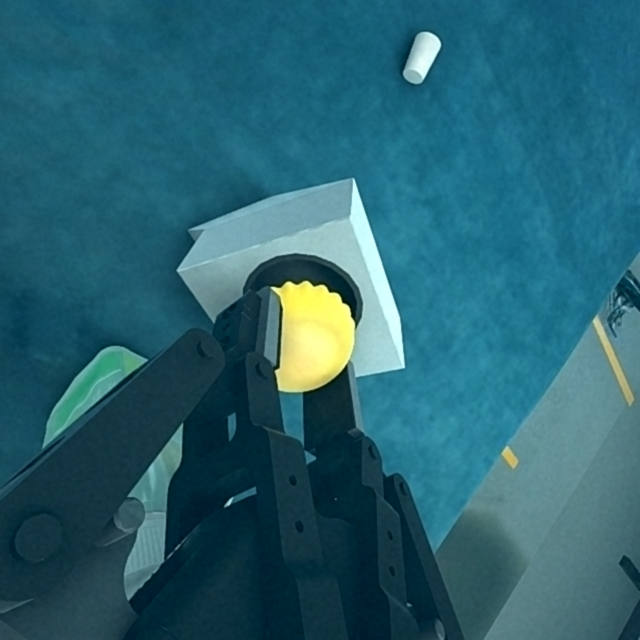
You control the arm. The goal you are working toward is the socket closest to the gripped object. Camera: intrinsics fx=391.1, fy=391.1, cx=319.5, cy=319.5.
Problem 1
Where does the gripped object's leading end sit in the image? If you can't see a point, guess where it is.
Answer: (294, 328)
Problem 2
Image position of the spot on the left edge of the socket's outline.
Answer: (247, 294)
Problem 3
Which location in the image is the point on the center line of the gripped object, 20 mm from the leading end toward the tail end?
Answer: (302, 358)
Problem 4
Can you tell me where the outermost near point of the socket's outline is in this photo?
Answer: (311, 260)
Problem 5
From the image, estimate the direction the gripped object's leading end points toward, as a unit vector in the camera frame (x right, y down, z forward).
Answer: [-0.19, -0.53, 0.83]
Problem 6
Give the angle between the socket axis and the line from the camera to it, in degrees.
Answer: 39°
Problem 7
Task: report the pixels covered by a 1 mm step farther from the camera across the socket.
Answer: 1.8
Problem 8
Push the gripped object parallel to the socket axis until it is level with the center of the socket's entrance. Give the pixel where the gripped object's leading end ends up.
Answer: (299, 306)
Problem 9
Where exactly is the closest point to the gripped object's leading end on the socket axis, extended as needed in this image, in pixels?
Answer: (297, 329)
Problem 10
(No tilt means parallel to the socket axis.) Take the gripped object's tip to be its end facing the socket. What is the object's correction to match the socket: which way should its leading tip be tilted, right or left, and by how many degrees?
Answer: Right, 15 degrees
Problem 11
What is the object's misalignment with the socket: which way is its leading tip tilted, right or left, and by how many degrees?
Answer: Left, 15 degrees
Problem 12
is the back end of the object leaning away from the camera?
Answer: no
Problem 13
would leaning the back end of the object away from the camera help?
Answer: yes
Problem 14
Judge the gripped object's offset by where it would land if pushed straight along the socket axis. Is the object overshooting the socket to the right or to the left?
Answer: left
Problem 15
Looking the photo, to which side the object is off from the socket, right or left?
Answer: Left
